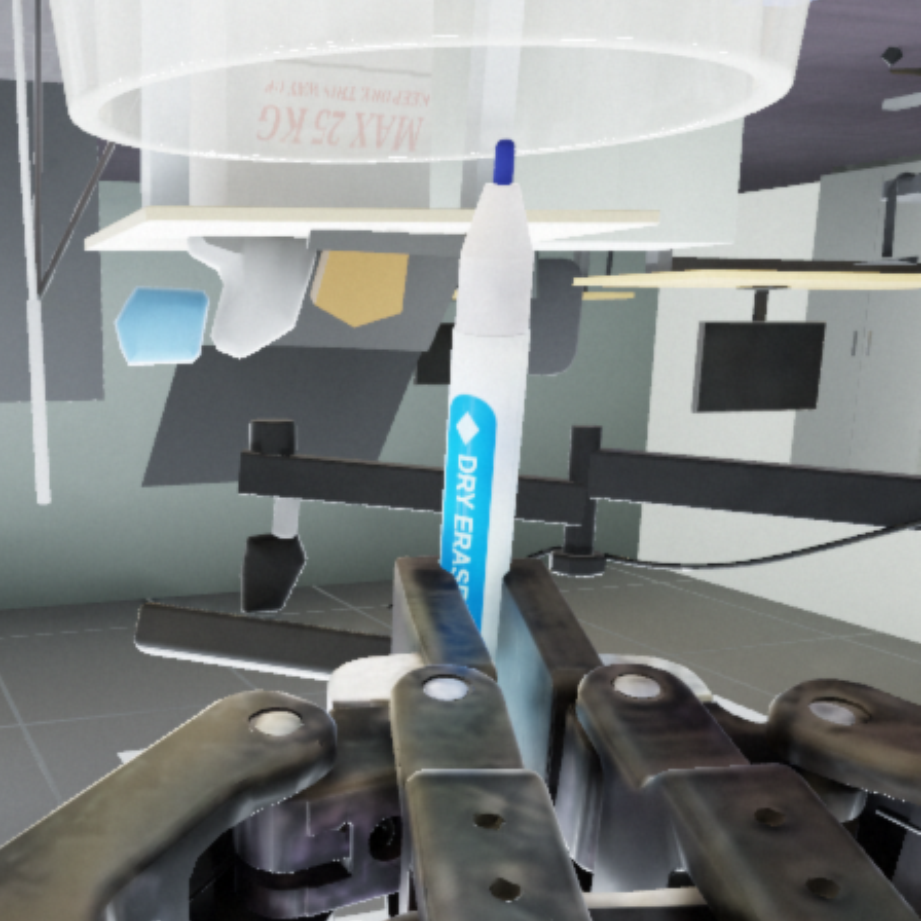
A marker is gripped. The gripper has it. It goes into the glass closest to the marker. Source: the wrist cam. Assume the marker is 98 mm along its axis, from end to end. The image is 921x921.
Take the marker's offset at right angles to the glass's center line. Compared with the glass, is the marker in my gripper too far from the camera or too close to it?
It's too far from the camera.
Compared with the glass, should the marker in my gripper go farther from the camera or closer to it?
It should go closer to the camera.
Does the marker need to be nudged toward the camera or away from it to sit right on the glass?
Toward it
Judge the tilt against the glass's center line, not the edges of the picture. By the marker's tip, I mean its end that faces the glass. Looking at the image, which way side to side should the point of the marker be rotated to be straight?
Left
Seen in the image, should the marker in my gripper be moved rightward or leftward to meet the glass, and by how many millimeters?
Leftward, 10 mm
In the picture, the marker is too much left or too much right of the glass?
Too much right
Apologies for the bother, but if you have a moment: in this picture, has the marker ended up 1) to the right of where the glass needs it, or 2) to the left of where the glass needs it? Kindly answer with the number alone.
1
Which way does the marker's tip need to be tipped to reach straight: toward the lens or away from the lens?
Away from the lens, by 11°.
